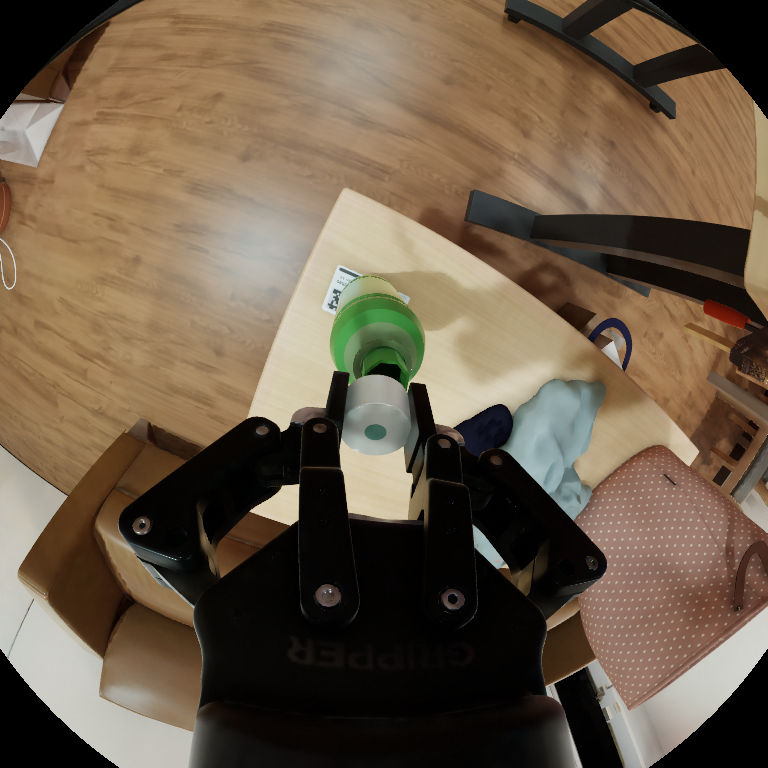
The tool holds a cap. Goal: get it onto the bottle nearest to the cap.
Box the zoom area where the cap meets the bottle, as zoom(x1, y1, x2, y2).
zoom(300, 340, 430, 470)
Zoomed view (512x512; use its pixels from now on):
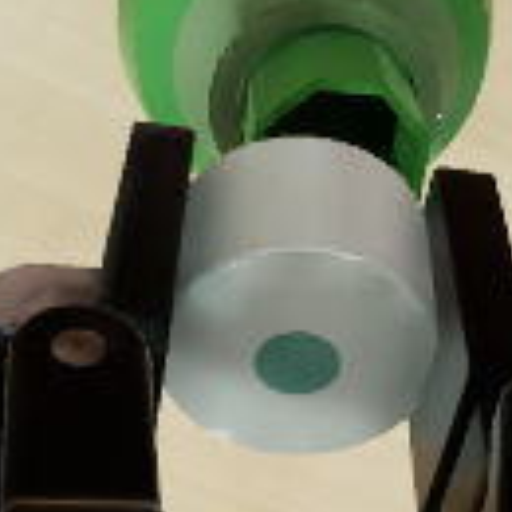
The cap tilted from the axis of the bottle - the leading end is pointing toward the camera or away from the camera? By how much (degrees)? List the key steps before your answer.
If it were straight, the cap would be seen about 29° from end-on
It's seen about 39° from end-on
Its back end leans 39 - 29 = 10° away from the camera, so its leading end points toward the camera
Answer: toward, 10°
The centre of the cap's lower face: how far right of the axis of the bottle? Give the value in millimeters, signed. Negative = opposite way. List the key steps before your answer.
Leading end at (298, 240), bottle at (339, 164)
Gap along the axis ≈ 18.7 mm
Pushed straight on, it lands at (288, 171)
Its miss has a component of 50.9 px left
Scale that way ≈ 7.73 px/mm
Offset = 50.9 / 7.73 = 6.6 mm
Answer: -6.6
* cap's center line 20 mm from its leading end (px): (297, 359)
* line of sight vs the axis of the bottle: 26°
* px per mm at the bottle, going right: 7.7
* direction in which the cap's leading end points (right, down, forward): [-0.01, -0.58, 0.81]
